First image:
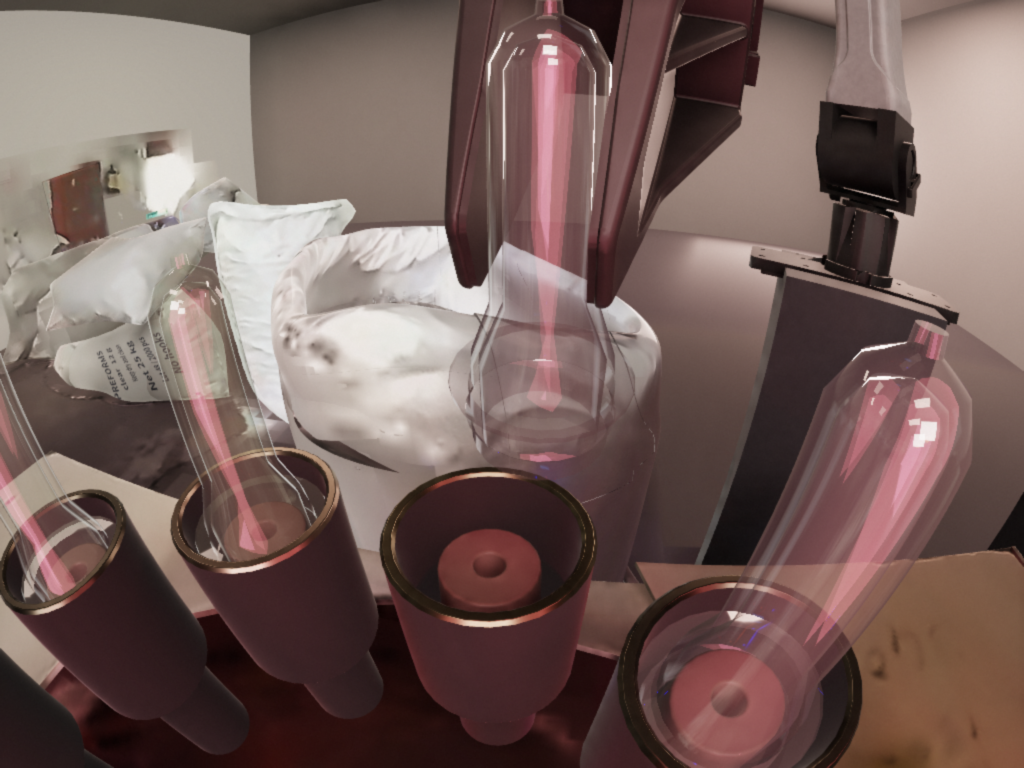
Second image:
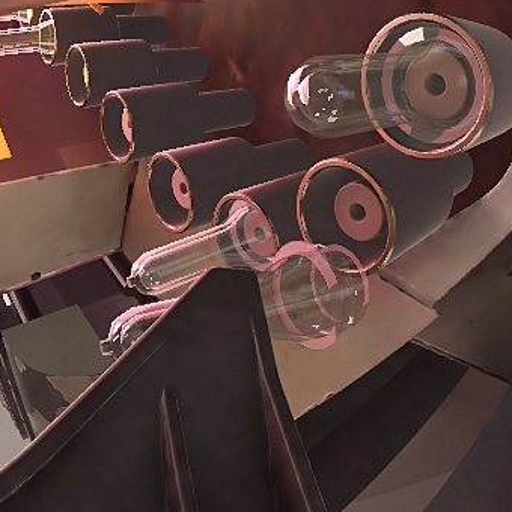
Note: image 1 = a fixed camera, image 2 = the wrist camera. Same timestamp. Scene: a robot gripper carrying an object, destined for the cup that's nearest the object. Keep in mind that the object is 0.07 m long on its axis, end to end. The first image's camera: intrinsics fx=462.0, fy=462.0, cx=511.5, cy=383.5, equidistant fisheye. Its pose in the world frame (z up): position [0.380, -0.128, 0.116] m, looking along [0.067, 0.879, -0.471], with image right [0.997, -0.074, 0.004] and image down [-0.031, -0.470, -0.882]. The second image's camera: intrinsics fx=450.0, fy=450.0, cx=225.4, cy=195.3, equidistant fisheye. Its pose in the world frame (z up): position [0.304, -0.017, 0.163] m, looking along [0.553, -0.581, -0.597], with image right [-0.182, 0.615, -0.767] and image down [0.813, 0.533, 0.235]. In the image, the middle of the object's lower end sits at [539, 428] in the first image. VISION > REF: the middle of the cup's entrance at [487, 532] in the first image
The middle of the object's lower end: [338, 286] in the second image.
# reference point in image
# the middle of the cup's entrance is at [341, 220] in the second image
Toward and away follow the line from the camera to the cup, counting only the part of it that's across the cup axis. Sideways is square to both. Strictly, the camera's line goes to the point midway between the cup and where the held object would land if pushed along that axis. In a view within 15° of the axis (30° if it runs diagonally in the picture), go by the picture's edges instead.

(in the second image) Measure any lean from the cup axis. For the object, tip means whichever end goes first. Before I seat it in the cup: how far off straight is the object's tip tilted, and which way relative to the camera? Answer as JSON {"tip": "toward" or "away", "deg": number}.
{"tip": "toward", "deg": 4}

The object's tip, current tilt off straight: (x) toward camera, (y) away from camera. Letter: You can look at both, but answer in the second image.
x

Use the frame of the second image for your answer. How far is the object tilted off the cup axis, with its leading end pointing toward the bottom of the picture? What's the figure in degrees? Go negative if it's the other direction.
10

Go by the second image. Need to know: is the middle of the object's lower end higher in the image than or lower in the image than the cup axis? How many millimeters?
Lower, 17 mm

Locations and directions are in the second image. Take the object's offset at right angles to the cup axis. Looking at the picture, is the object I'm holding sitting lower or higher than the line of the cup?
lower

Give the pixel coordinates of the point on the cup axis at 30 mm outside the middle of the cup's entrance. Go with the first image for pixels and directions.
[482, 383]

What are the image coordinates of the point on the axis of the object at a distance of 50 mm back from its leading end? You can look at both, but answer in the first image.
[549, 148]

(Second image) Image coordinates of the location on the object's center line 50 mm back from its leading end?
[182, 330]

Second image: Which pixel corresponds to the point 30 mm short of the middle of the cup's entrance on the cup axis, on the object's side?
[274, 250]

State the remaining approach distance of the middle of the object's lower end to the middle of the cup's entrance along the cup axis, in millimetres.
13 mm

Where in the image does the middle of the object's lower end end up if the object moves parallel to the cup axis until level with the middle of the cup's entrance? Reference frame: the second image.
[362, 271]

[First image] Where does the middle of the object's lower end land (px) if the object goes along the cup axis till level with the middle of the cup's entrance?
[537, 480]

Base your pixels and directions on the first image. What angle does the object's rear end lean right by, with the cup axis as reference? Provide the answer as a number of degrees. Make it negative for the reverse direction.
-1

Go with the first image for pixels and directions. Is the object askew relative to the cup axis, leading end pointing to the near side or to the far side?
Far side

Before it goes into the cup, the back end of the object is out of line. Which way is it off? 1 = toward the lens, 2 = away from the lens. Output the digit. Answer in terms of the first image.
1
